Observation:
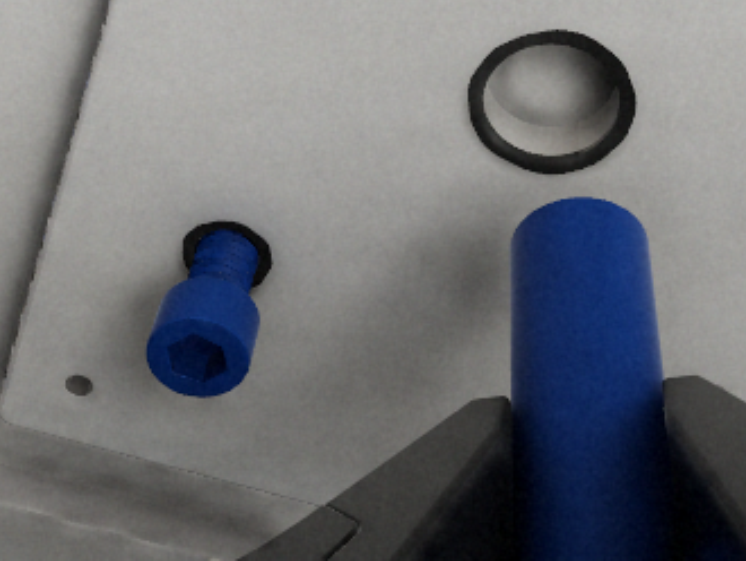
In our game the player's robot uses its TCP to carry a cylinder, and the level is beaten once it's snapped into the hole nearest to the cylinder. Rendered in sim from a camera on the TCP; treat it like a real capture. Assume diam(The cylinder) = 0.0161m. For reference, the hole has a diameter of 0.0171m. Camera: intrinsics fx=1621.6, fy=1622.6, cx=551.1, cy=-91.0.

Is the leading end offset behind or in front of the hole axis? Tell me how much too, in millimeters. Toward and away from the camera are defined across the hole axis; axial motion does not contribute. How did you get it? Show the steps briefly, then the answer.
Leading end at (579,246), hole at (551,102)
Gap along the axis ≈ 19.9 mm
Pushed straight in, it lands at (577,147)
Its miss has a component of 44.3 px away from the viewer
Scale that way ≈ 6.62 px/mm
Offset = 44.3 / 6.62 = 6.7 mm
So: behind, 6.7 mm
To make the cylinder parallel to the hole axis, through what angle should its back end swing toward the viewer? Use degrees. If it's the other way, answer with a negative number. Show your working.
Leading end at (579,246)
30 mm back along its center line: (592,458)
If it were straight, that would be at (581,439)
The difference has a component of 19.9 px away from the viewer
At about 7.46 px/mm, that's 19.9 / 7.46 = 2.7 mm
Its back end leans asin(2.7 / 30) = 5° that way, so its leading end points toward the viewer
So: +5
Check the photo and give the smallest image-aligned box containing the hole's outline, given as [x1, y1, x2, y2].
[483, 44, 619, 158]
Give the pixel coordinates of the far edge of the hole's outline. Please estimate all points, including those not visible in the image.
(551,159)
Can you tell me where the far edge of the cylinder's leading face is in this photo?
(578,297)
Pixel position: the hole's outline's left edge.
(482,102)
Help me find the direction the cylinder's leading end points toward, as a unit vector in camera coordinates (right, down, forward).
[-0.03, -0.53, 0.85]
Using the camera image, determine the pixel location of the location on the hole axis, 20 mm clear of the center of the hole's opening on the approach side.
(550,200)
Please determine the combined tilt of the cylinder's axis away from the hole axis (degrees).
5°
